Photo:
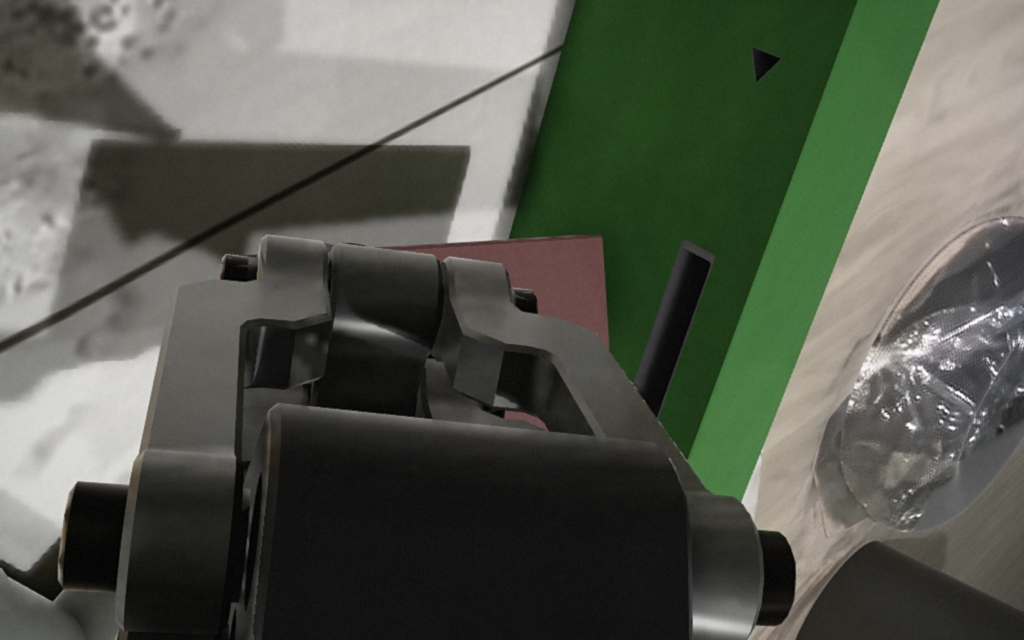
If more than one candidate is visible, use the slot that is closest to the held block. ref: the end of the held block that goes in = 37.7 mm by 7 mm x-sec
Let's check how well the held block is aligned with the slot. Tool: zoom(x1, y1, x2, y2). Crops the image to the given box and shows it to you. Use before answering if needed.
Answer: zoom(430, 160, 790, 520)
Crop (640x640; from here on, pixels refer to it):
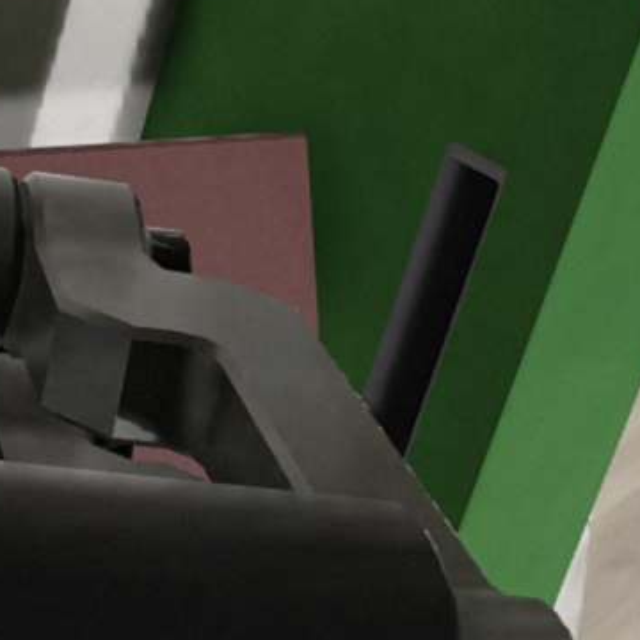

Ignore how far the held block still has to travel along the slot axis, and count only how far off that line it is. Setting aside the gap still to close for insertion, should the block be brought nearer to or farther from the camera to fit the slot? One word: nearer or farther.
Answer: nearer

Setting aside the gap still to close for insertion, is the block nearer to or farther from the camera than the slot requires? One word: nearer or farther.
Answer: farther
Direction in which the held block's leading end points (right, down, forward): [0.66, -0.12, 0.74]
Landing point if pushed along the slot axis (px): (377, 278)

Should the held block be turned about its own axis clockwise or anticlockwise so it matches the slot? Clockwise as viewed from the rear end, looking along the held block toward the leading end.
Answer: Clockwise

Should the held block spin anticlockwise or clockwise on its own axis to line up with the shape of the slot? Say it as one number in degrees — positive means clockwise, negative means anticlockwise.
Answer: 25
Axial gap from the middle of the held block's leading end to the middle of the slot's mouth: 0.016 m

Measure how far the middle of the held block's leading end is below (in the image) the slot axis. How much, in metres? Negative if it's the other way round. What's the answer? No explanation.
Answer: -0.006

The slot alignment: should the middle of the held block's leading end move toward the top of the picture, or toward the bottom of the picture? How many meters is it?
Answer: Down, 0.006 m
